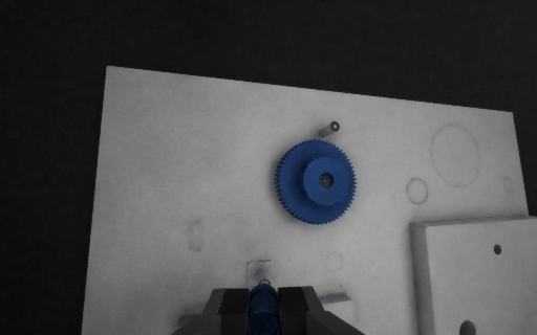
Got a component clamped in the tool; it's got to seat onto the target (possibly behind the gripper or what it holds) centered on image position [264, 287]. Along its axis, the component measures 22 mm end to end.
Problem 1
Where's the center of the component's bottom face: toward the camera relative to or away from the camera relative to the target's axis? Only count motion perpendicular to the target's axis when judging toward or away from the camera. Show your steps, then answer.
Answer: Leading end at (262, 299), target at (264, 287)
Gap along the axis ≈ 27.2 mm
Pushed straight on, it lands at (254, 272)
Its miss has a component of 17.7 px toward the camera
Scale that way ≈ 1.69 px/mm
Offset = 17.7 / 1.69 = 10.5 mm
Answer: toward
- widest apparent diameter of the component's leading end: 33 px
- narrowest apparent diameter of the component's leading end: 31 px
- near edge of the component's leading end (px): (257, 284)
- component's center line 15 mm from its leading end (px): (263, 326)
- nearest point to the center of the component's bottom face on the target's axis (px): (275, 319)
